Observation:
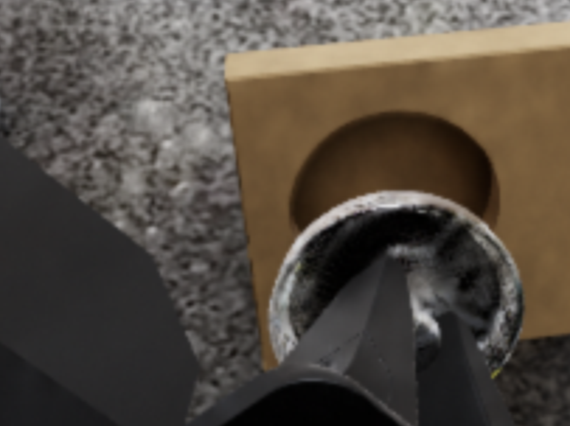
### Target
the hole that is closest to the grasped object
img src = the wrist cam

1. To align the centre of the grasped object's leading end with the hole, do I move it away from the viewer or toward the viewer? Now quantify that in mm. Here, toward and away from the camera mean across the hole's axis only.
Away, 7 mm
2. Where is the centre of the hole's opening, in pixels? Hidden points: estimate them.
(395, 208)
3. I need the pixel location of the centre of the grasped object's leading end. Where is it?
(393, 294)
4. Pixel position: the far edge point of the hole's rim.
(415, 296)
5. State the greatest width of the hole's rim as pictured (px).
212 px
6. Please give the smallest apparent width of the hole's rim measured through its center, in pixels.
187 px
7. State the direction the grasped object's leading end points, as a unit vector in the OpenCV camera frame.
[-0.13, -0.39, 0.91]
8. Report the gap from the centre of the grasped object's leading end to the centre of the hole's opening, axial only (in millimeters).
45 mm
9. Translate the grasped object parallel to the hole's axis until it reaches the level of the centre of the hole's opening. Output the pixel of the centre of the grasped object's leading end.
(371, 185)
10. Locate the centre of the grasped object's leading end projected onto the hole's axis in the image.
(422, 320)
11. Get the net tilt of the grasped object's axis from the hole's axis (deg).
0.6°
